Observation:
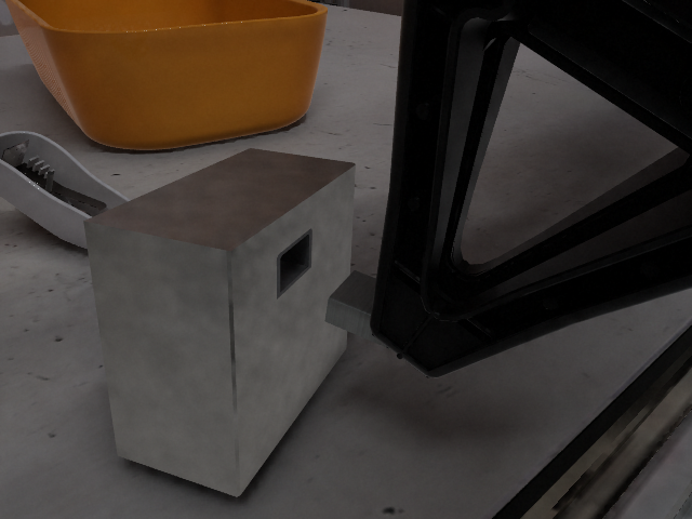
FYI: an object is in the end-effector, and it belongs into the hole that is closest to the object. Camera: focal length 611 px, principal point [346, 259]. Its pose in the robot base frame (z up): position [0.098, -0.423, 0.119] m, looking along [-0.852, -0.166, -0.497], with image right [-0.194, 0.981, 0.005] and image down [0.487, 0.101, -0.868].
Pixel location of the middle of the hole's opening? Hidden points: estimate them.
[295, 261]
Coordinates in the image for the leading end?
[340, 294]
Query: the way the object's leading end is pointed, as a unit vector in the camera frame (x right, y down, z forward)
[-0.89, -0.34, 0.30]
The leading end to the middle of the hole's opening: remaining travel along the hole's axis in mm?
14.4 mm
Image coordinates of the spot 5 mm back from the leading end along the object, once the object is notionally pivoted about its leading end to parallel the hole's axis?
[362, 299]
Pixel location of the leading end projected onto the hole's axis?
[354, 273]
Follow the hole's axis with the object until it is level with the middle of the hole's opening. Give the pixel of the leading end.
[278, 281]
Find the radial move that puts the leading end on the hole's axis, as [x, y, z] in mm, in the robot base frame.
[-8.3, 1.5, 0.3]
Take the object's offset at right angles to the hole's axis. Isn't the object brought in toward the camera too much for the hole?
Yes
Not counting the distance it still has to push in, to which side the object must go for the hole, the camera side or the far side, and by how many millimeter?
To the far side, 6.8 mm.
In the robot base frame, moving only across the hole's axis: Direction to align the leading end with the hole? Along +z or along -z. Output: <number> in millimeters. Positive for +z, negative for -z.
0.3
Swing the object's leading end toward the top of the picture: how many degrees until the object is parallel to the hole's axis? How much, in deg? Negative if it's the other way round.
-9
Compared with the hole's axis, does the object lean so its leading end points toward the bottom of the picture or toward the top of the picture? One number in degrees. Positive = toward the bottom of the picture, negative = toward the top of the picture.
-9
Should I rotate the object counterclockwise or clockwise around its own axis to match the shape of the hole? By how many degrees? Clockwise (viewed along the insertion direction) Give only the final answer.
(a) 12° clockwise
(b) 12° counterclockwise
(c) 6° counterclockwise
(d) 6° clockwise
d
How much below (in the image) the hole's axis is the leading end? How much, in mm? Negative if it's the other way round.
4.9
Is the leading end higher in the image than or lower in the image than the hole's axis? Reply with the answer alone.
Lower
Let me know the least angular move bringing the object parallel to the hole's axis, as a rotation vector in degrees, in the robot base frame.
[8, -1, 5]
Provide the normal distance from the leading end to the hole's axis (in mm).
8.4
